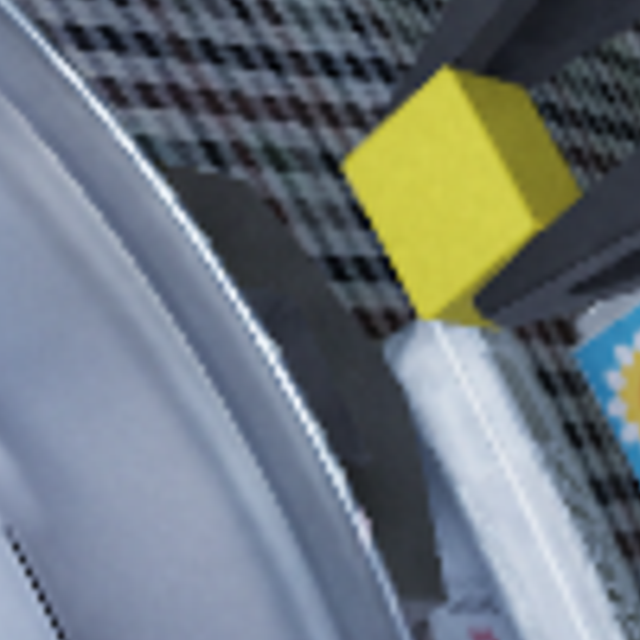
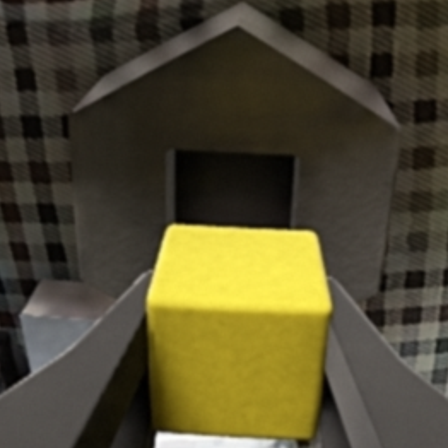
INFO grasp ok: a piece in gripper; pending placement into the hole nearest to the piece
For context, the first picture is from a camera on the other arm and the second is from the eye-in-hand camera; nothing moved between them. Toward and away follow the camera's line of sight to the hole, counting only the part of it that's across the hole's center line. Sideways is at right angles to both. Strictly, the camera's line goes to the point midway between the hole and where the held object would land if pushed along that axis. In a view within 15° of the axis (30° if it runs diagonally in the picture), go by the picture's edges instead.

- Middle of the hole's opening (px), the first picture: [292, 373]
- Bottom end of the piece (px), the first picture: [419, 249]
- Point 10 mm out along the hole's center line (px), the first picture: [333, 341]
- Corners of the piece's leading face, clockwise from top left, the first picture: [335, 162], [418, 178], [498, 334], [419, 324]
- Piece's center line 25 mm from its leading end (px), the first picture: [521, 160]
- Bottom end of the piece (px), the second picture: [239, 290]
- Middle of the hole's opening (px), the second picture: [230, 212]
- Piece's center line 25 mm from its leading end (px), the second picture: [234, 370]
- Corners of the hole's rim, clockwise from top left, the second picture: [165, 148], [300, 155], [291, 270], [167, 264]
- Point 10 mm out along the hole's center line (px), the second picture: [228, 232]
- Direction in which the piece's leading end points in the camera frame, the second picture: [0.01, -0.28, 0.96]
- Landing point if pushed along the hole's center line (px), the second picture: [244, 213]
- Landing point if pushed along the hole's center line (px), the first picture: [284, 355]
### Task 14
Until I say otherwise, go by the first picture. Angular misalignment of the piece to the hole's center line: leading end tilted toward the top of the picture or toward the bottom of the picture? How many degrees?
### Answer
Down, 1 degree
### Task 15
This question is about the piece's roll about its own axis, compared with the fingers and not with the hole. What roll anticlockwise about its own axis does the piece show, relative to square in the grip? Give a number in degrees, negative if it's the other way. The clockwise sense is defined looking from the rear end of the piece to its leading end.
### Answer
-1
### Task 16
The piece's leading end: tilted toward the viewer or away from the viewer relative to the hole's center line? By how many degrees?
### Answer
Away, 3 degrees
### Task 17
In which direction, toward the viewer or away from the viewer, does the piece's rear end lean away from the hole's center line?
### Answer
Toward
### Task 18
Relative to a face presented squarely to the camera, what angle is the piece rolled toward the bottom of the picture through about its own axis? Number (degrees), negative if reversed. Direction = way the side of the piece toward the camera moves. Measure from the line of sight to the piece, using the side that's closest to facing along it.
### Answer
-20
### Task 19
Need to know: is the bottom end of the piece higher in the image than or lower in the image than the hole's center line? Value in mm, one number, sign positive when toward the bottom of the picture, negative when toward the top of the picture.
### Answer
-2.9
